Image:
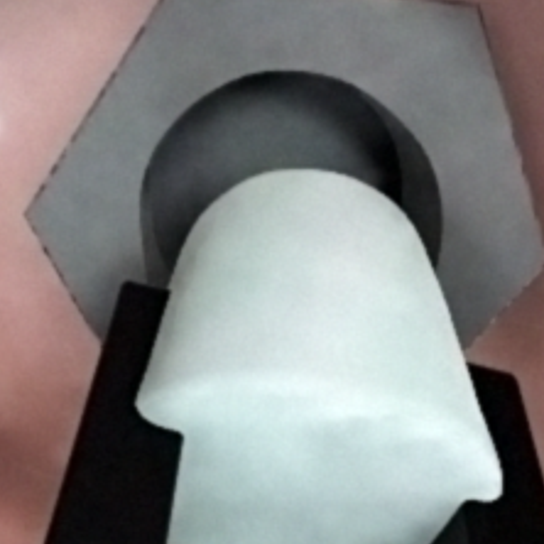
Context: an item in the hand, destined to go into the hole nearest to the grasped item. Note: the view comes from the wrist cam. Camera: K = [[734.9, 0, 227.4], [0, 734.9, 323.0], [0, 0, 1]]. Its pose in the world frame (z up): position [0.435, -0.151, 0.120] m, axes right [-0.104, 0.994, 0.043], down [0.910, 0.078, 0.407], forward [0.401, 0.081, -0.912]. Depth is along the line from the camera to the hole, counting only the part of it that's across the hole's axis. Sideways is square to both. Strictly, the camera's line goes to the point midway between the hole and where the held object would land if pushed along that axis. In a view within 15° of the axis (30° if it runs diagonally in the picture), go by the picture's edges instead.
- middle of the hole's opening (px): x=294, y=239
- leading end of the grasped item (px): x=303, y=281
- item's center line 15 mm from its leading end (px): x=302, y=382
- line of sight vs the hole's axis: 19°
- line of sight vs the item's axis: 37°
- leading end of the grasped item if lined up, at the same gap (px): x=301, y=255
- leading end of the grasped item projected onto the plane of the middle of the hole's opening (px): x=296, y=264
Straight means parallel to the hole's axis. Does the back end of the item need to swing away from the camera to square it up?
No
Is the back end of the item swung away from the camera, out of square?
Yes
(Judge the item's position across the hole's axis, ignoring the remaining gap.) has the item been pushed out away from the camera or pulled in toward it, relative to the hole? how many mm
pushed out away from the camera, 2.8 mm
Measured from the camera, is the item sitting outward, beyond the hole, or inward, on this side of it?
Outward
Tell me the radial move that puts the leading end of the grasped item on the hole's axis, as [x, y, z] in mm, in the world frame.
[-2.9, -0.6, 0.0]
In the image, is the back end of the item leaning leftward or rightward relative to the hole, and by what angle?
Leftward, 13°
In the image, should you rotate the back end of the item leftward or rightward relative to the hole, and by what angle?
Rightward, 13°
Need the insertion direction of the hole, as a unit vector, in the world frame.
[0.00, 0.00, -1.00]
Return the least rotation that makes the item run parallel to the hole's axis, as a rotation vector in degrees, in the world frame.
[-6, -17, 0]
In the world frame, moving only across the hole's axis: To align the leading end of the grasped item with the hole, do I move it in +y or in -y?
-y
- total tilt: 18°
